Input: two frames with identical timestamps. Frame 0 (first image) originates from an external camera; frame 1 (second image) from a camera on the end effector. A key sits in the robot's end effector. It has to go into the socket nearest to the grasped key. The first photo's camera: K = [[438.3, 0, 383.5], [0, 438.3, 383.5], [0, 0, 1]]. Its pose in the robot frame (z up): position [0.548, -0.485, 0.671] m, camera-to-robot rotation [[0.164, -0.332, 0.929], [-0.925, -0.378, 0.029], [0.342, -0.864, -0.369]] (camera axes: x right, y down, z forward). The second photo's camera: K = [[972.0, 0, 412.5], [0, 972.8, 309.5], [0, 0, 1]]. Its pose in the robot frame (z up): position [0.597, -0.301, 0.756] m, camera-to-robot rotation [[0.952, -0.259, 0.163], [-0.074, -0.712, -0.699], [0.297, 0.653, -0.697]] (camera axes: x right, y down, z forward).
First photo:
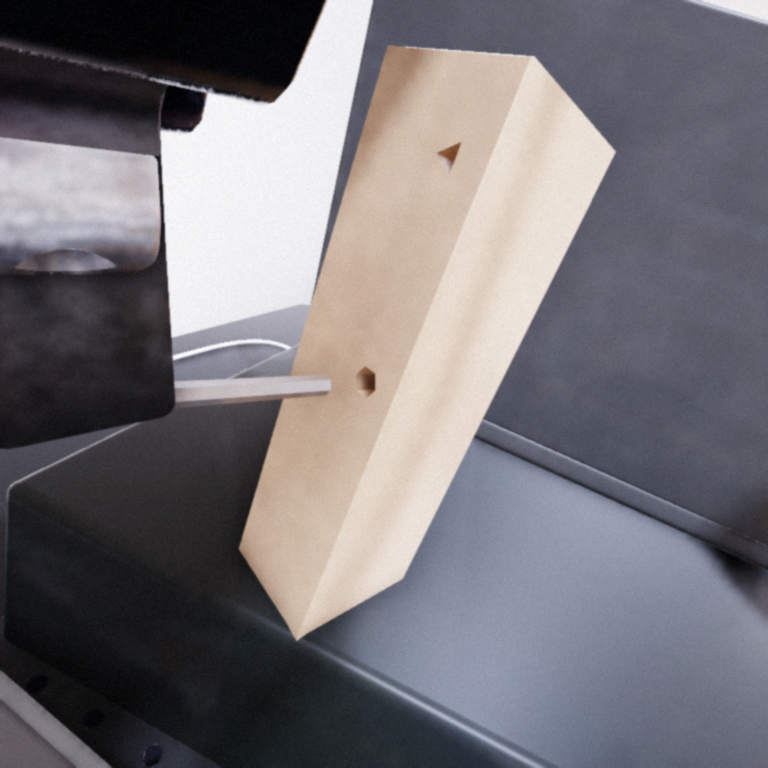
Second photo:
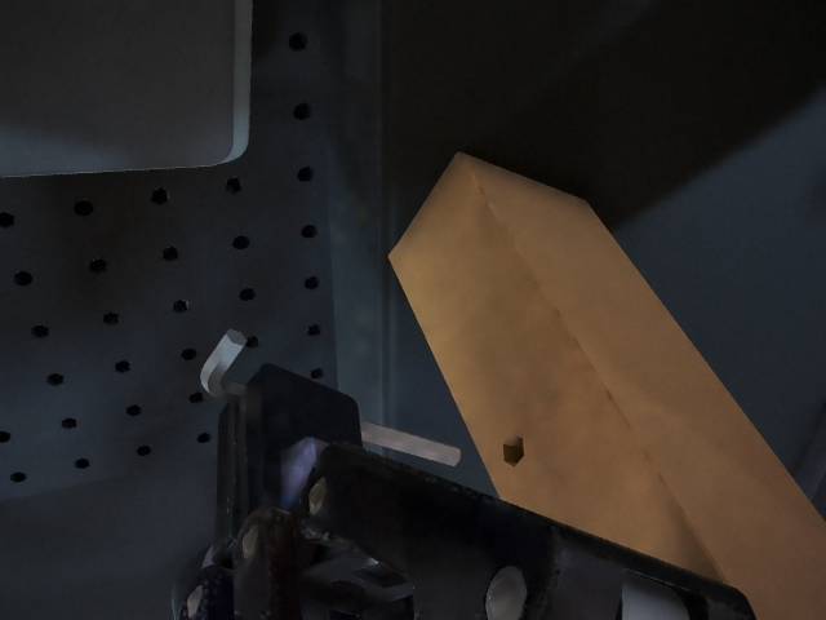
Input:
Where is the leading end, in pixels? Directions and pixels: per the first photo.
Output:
(325, 385)

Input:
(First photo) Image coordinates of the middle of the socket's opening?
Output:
(365, 382)

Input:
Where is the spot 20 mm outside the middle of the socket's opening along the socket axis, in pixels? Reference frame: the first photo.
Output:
(297, 386)

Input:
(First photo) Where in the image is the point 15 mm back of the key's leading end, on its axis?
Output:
(258, 389)

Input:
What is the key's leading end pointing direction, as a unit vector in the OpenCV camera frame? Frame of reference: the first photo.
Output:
[0.75, -0.05, 0.66]

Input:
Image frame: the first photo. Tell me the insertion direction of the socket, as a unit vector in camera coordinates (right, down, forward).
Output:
[0.68, -0.04, 0.73]

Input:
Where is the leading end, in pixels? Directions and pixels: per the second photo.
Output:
(454, 456)

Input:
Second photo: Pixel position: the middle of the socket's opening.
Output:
(513, 449)

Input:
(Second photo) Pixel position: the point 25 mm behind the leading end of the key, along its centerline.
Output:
(360, 428)

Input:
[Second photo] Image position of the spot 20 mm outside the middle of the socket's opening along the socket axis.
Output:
(442, 437)

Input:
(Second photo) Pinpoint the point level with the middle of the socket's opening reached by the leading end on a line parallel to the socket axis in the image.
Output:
(508, 465)

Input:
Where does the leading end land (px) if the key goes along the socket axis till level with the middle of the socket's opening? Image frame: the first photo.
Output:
(376, 382)

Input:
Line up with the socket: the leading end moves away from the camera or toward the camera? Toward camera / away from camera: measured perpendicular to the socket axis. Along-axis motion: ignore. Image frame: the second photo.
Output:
Toward

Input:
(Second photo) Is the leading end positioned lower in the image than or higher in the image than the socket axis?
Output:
Lower

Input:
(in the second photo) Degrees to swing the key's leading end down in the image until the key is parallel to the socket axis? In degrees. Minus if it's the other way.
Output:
-6

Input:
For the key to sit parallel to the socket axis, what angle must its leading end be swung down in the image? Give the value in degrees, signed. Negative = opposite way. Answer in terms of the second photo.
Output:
-6

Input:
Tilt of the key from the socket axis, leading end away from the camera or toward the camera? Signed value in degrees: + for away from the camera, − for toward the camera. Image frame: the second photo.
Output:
1

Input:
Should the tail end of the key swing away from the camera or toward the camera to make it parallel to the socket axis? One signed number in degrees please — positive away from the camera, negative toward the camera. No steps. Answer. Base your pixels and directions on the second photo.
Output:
1
